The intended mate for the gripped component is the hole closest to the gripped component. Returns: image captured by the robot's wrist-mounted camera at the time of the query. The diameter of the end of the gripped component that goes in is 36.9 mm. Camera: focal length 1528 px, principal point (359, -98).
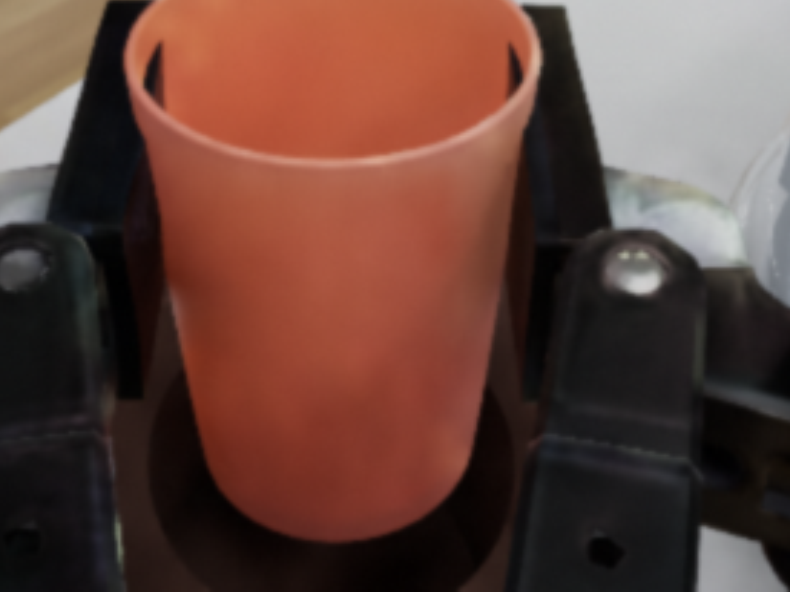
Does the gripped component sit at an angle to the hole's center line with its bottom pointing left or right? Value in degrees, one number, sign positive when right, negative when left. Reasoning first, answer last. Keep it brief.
Bottom at (339, 440)
50 mm back along its center line: (333, 59)
If it were straight, that would be at (380, 128)
The difference has a component of 56.1 px left
At about 10.47 px/mm, that's 56.1 / 10.47 = 5.4 mm
Its rear end leans asin(5.4 / 50) = 6° that way, so its bottom points right
Answer: +6
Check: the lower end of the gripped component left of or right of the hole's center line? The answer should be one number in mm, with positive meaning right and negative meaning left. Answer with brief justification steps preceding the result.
Bottom at (339, 440), hole at (332, 451)
Gap along the axis ≈ 3.5 mm
Pushed straight in, it lands at (337, 457)
Its miss has a component of 5.2 px right
Scale that way ≈ 8.77 px/mm
Offset = 5.2 / 8.77 = 0.6 mm
Answer: +0.6
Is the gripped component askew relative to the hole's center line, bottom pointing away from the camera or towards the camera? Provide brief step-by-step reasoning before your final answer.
If it were straight, the gripped component would be seen about 33° from end-on
It's seen about 45° from end-on
Its rear end leans 45 - 33 = 12° away from the camera, so its bottom points towards the camera
Answer: towards
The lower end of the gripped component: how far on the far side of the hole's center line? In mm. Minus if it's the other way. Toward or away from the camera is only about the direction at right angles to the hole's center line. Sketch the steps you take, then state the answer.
Bottom at (339, 440), hole at (332, 451)
Gap along the axis ≈ 3.5 mm
Pushed straight in, it lands at (337, 457)
Its miss has a component of 5.5 px towards the camera
Scale that way ≈ 7.83 px/mm
Offset = 5.5 / 7.83 = 0.7 mm
Answer: -0.7
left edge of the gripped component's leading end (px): (205, 432)
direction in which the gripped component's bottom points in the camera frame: [0.01, 0.90, 0.43]
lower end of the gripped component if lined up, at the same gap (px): (335, 433)
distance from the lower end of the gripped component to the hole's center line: 0.9 mm
